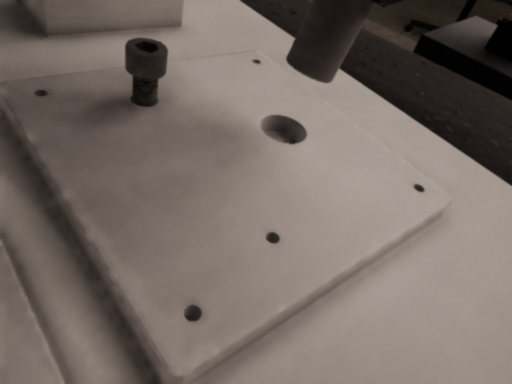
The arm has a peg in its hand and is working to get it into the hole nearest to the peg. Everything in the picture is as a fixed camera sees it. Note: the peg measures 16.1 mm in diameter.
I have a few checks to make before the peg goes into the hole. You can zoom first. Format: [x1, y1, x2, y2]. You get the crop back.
[150, 0, 380, 230]
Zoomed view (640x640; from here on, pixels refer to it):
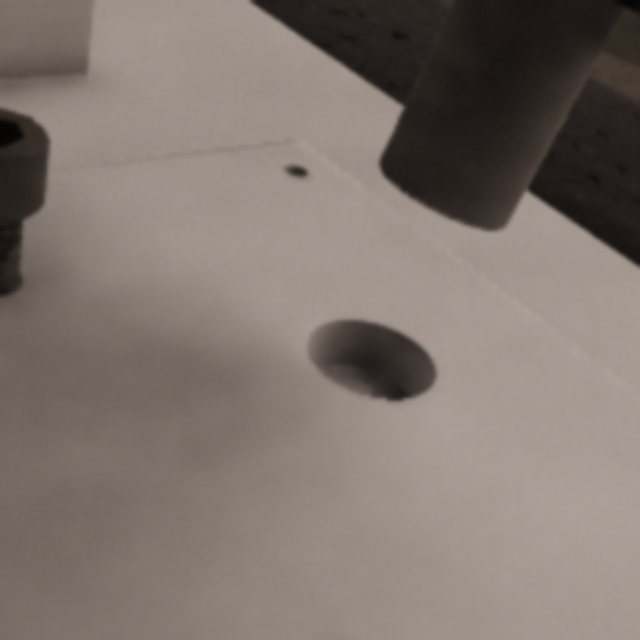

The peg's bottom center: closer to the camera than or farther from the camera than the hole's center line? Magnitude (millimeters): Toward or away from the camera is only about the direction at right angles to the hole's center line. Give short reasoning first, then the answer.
Bottom at [441, 197], hole at [371, 357]
Gap along the axis ≈ 24.5 mm
Pushed straight in, it lands at [381, 373]
Its miss has a component of 12.0 px closer to the camera
Scale that way ≈ 4.18 px/mm
Offset = 12.0 / 4.18 = 2.9 mm
Answer: Closer, 2.9 mm

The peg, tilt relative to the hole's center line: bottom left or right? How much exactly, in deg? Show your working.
Bottom at [441, 197]
20 mm back along its center line: [530, 20]
If it were straight, that would be at [502, 16]
The difference has a component of 28.5 px right
At about 9.76 px/mm, that's 28.5 / 9.76 = 2.9 mm
Its top leans asin(2.9 / 20) = 8° that way, so its bottom points left
Answer: Left, 8 deg

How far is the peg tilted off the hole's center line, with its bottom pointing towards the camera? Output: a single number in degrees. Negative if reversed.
11
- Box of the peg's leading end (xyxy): [376, 162, 504, 233]
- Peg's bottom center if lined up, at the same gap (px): [428, 182]
